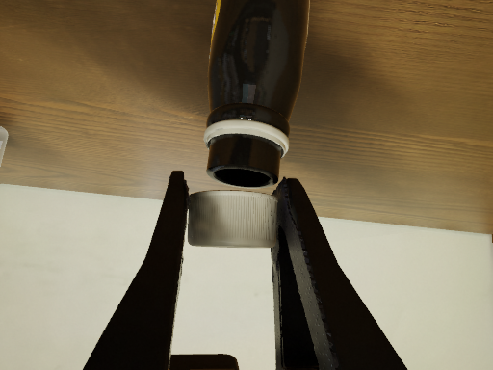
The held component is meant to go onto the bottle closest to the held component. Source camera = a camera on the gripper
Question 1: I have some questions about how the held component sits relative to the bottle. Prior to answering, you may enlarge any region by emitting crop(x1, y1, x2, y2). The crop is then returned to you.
crop(160, 140, 330, 310)
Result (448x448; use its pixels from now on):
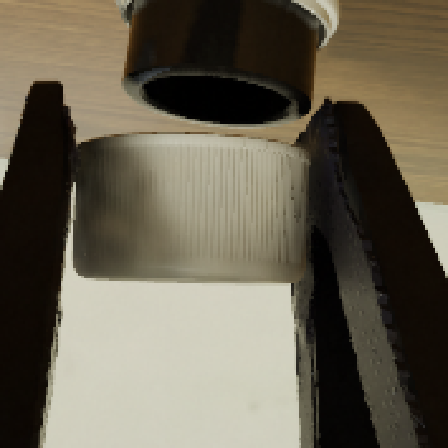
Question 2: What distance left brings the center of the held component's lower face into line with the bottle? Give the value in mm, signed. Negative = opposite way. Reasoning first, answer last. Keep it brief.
Leading end at [193, 152], bottle at [216, 102]
Gap along the axis ≈ 6.4 mm
Pushed straight on, it lands at [198, 104]
Its miss has a component of 17.3 px left
Scale that way ≈ 7.82 px/mm
Offset = 17.3 / 7.82 = 2.2 mm
So: -2.2
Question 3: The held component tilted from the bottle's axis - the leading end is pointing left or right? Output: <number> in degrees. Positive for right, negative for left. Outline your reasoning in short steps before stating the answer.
Leading end at [193, 152]
10 mm back along its center line: [190, 231]
If it were straight, that would be at [183, 230]
The difference has a component of 6.9 px right
At about 8.06 px/mm, that's 6.9 / 8.06 = 0.9 mm
Its back end leans asin(0.9 / 10) = 5° that way, so its leading end points left
So: -5
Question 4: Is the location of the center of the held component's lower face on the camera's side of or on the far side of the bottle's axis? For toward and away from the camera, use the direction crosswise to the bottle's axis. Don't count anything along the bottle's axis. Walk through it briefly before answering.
Leading end at [193, 152], bottle at [216, 102]
Gap along the axis ≈ 6.4 mm
Pushed straight on, it lands at [198, 104]
Its miss has a component of 4.1 px away from the camera
Scale that way ≈ 2.34 px/mm
Offset = 4.1 / 2.34 = 1.8 mm
So: Far side
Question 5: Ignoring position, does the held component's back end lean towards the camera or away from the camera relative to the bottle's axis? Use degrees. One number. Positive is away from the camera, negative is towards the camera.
5
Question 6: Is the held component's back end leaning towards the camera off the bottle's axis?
No
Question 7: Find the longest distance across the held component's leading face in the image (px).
235 px
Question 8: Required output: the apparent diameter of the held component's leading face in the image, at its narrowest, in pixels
37 px
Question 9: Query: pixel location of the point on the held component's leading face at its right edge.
[309, 155]
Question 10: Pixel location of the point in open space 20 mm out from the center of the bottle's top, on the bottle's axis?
[198, 258]
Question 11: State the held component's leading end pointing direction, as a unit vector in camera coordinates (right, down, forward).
[0.02, -0.98, 0.19]
